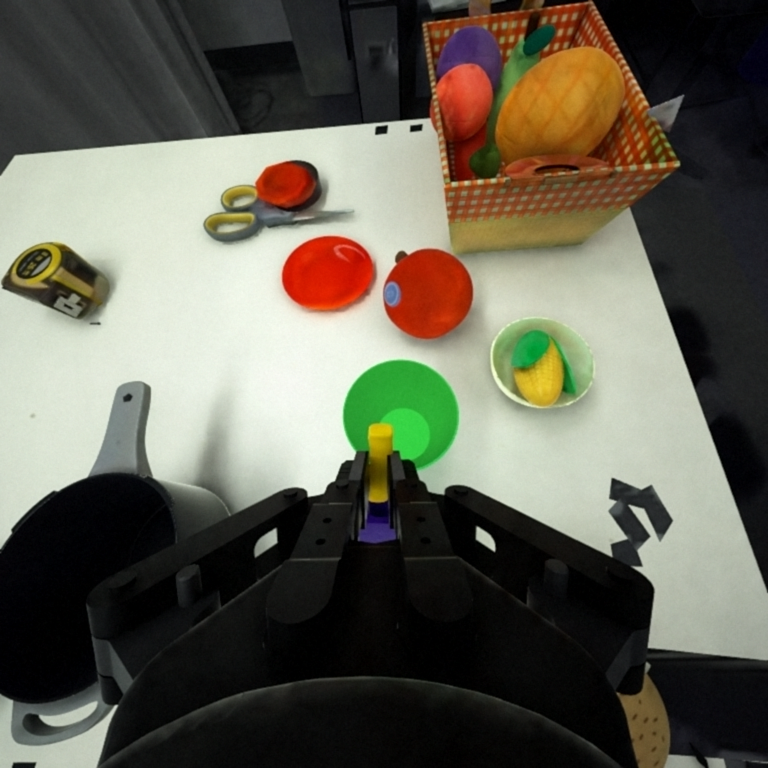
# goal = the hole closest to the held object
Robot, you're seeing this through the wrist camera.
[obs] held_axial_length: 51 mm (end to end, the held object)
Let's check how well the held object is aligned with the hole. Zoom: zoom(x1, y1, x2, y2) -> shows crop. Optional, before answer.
zoom(320, 430, 430, 540)
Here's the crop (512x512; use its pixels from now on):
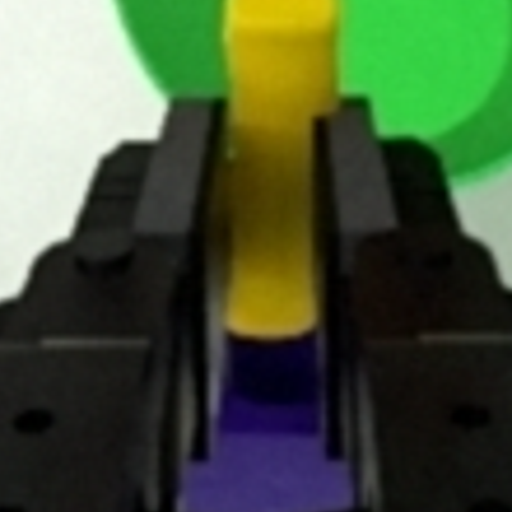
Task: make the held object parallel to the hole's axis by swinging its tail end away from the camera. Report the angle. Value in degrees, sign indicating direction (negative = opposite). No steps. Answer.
-6
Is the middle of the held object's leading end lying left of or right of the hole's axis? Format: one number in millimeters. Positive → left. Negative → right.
+1.5
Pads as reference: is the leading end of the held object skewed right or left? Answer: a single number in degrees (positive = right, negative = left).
-3
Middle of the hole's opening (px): [276, 365]
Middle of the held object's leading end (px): [269, 308]
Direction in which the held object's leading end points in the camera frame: [-0.04, 0.85, 0.53]
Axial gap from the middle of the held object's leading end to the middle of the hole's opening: 13.3 mm
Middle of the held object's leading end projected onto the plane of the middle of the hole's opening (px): [264, 364]
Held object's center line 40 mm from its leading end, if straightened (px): [287, 105]
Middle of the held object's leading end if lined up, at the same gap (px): [281, 309]
